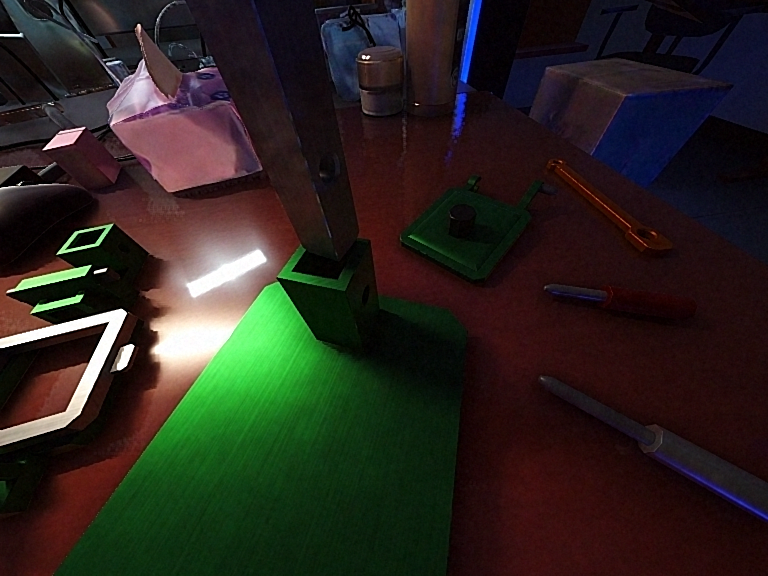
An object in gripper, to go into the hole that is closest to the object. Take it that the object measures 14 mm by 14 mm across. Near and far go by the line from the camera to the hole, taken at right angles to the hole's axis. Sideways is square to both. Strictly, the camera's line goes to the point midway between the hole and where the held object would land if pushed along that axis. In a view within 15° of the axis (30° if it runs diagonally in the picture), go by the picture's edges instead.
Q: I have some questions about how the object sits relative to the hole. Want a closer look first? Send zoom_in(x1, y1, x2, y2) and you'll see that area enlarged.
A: zoom_in(190, 50, 470, 330)
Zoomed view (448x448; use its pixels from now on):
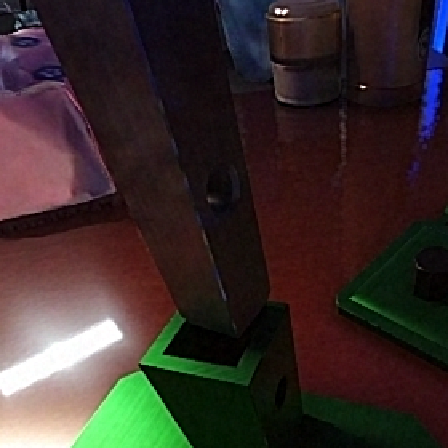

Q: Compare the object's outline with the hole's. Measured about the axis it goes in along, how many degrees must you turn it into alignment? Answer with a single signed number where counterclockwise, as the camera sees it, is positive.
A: +9 degrees

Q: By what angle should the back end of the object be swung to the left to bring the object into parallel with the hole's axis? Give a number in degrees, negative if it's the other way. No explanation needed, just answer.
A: -1

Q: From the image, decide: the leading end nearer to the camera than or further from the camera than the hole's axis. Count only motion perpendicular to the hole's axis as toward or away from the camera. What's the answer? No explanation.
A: Further

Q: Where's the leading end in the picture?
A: [230, 312]

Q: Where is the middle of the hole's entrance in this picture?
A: [217, 332]

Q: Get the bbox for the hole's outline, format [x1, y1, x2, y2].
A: [165, 302, 264, 366]

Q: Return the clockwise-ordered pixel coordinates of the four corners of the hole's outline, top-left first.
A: [200, 302], [264, 312], [236, 366], [165, 352]

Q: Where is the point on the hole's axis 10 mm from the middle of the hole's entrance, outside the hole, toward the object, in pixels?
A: [203, 294]

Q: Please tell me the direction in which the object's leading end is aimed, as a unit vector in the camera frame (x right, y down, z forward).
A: [0.08, 0.60, 0.80]

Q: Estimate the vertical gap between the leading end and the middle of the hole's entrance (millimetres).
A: 1.3

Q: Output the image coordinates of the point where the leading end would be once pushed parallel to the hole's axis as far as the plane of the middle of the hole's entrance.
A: [231, 316]

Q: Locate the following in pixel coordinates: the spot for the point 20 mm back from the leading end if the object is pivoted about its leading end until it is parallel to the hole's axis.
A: [203, 225]

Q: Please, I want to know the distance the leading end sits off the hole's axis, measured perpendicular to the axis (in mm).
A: 5.1
